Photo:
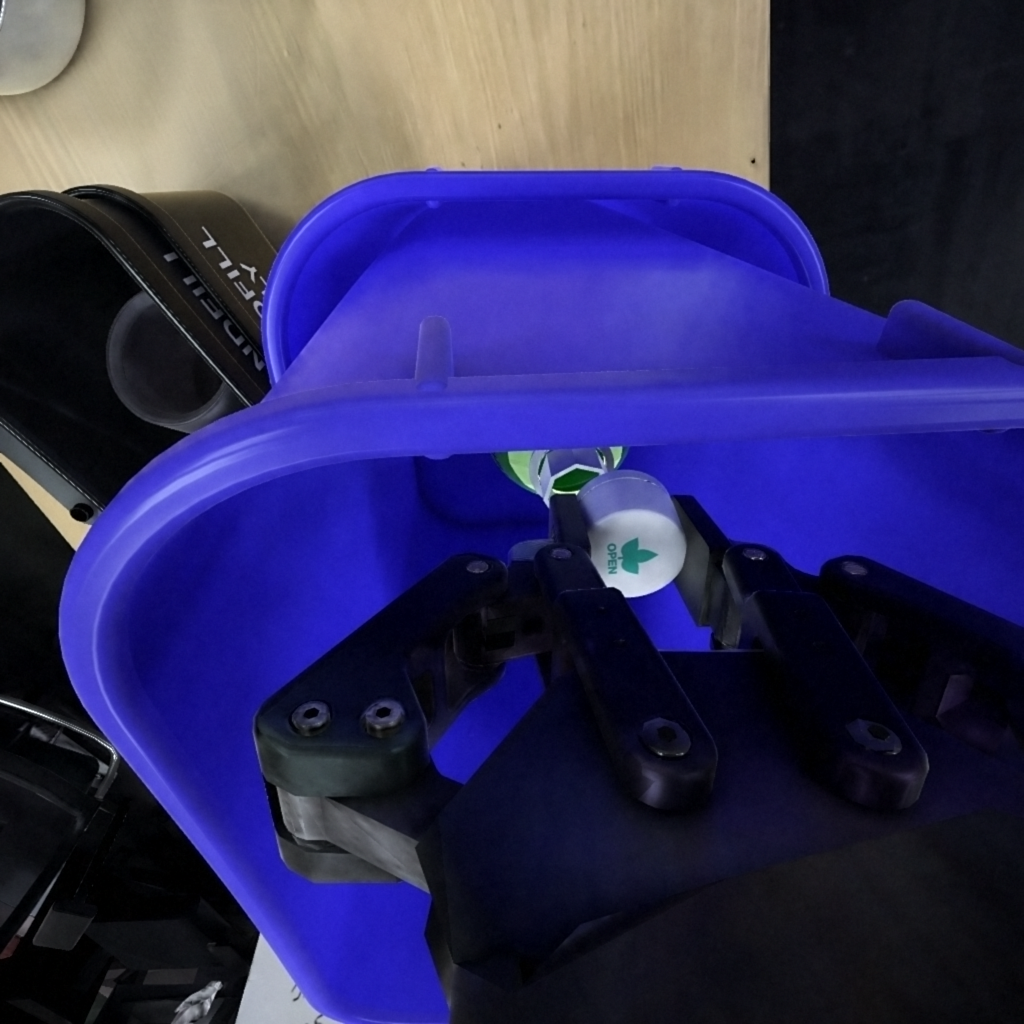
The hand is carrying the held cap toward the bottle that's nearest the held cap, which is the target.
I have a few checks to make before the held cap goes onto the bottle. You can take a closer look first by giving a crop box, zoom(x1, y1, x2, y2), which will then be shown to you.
zoom(480, 370, 740, 630)
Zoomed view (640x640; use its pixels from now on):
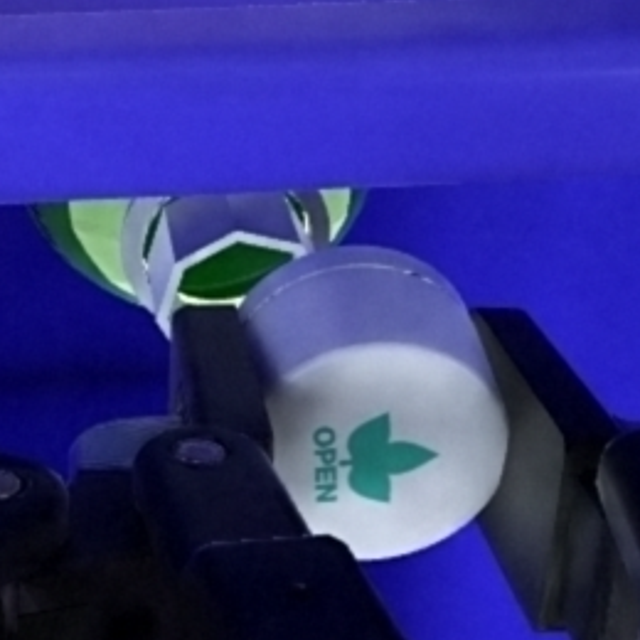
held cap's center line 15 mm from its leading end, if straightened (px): (373, 426)
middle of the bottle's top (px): (243, 308)
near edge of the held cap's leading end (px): (315, 250)
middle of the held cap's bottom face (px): (345, 352)
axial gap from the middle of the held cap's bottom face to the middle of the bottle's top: 29 mm

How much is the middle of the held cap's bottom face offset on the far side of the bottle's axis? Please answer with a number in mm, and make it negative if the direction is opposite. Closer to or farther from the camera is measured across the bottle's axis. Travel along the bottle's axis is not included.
-8

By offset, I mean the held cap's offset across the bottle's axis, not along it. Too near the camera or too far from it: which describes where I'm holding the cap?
Too near the camera.
